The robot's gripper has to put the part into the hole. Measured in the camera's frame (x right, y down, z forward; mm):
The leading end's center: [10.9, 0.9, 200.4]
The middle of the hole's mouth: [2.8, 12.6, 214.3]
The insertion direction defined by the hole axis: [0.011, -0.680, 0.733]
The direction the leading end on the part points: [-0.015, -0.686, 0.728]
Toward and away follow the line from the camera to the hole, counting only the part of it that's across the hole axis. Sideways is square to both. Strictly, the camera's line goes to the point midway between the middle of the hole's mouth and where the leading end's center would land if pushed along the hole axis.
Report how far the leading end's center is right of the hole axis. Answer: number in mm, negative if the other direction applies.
8.8
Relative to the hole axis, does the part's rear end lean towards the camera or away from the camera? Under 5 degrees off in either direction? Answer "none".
none
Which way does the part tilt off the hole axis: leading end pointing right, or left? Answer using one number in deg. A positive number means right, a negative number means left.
-1
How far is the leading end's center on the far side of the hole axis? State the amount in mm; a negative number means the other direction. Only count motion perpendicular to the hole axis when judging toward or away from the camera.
-17.7
